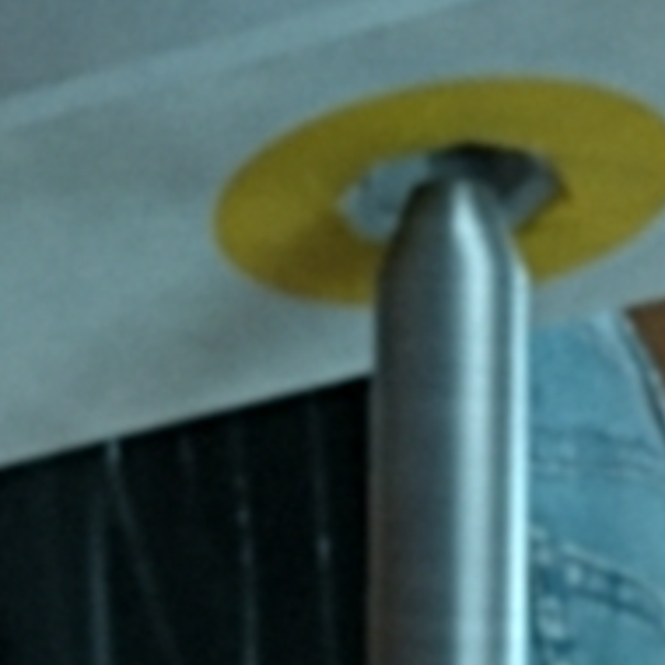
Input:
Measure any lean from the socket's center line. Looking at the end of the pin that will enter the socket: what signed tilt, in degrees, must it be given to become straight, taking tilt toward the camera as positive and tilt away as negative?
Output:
-15°
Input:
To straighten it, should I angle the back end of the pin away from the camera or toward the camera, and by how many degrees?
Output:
Toward the camera, 15 degrees
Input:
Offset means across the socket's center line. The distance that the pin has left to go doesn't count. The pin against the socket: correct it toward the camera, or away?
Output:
away
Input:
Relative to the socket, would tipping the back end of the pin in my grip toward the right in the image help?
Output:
Yes
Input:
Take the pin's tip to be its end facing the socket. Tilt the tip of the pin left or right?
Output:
Left
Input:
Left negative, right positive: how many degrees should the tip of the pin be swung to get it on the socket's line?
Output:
-10°
